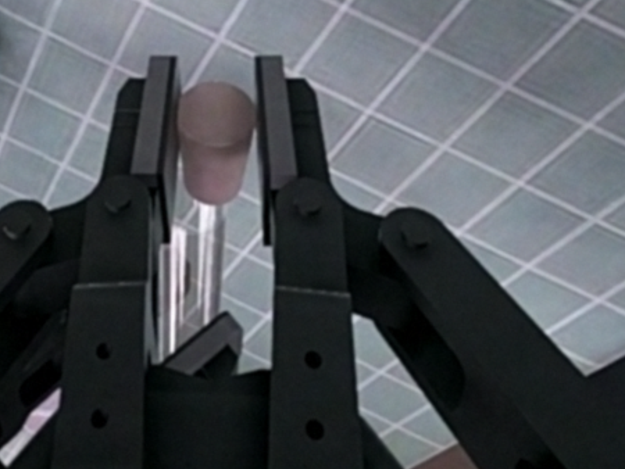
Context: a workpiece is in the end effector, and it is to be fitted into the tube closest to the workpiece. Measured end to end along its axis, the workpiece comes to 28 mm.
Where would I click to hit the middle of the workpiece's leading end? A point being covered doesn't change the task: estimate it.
(212, 180)

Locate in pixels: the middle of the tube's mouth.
(193, 200)

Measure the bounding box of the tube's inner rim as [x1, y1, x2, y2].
[163, 174, 224, 228]

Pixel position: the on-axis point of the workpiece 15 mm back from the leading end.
(214, 144)

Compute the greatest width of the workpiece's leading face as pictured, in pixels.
60

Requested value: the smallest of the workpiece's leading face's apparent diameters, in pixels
52

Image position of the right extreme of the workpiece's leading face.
(242, 182)

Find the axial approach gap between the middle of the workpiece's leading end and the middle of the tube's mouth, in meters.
0.0130

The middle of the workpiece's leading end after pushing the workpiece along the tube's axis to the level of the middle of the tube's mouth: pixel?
(211, 211)

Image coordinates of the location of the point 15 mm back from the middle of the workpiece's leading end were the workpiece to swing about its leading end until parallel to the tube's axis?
(214, 141)

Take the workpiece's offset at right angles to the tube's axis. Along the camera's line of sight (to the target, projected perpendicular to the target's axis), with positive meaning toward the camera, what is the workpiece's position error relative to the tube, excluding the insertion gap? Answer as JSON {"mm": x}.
{"mm": 3.0}

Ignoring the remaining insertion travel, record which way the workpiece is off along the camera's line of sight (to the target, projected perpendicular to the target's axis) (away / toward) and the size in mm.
Toward, 3.0 mm

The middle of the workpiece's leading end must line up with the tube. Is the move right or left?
Left

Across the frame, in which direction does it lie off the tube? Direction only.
right

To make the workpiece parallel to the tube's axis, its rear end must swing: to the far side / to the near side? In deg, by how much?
3.0° to the far side

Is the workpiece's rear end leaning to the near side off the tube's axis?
Yes

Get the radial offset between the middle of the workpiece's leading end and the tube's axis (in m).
0.0057
